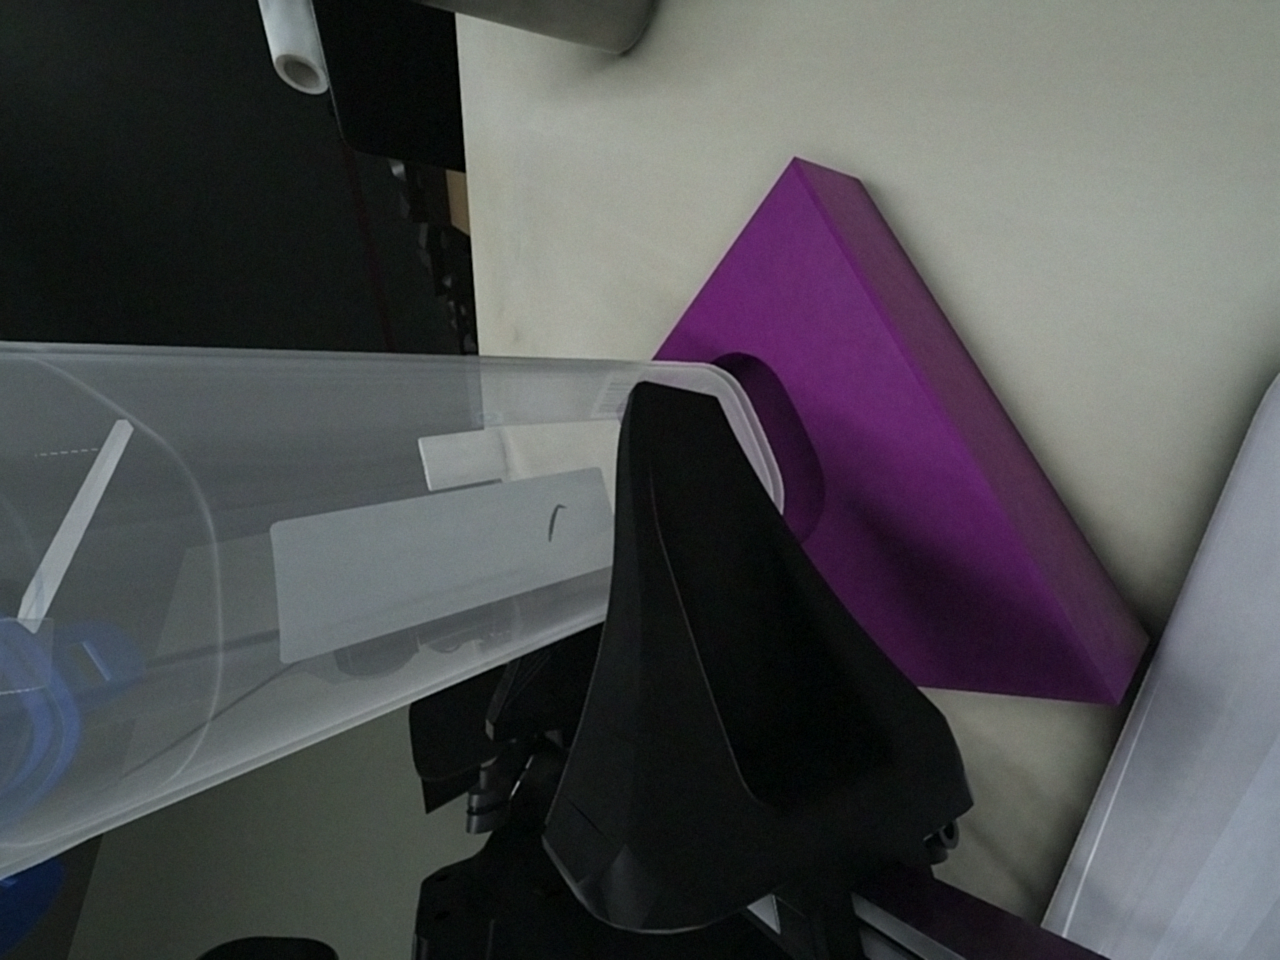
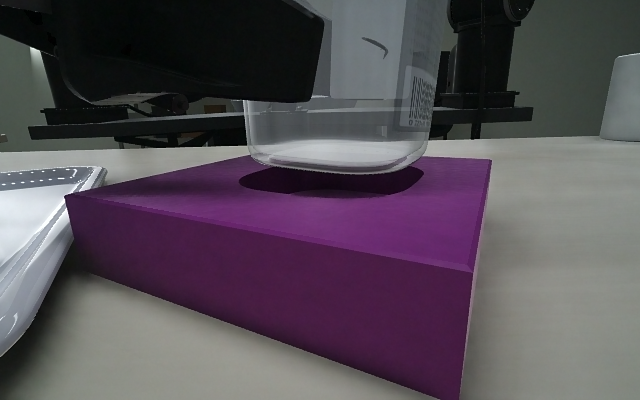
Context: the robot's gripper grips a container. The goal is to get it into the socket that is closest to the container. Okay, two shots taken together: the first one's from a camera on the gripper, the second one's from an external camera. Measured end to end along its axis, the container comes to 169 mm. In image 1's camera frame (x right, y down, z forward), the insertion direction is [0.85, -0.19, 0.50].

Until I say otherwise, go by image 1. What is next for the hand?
Move the container 4.2 mm to the near side. Then push it straight in.
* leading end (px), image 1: (706, 471)
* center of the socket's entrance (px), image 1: (726, 464)
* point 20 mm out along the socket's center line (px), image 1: (677, 476)
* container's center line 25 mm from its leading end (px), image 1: (640, 483)
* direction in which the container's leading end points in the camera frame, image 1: [0.86, -0.16, 0.49]
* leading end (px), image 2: (339, 158)
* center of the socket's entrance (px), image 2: (333, 174)
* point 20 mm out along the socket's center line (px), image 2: (332, 119)
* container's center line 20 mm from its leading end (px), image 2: (340, 103)
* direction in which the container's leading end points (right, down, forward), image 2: [-0.01, 0.96, 0.29]
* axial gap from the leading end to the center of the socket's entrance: 5.5 mm
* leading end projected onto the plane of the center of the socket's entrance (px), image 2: (339, 172)
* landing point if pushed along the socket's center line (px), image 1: (718, 468)
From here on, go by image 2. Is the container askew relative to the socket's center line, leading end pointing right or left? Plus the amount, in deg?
left, 2°
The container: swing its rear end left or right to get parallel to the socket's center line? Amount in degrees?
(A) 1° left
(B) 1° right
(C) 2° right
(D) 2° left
D
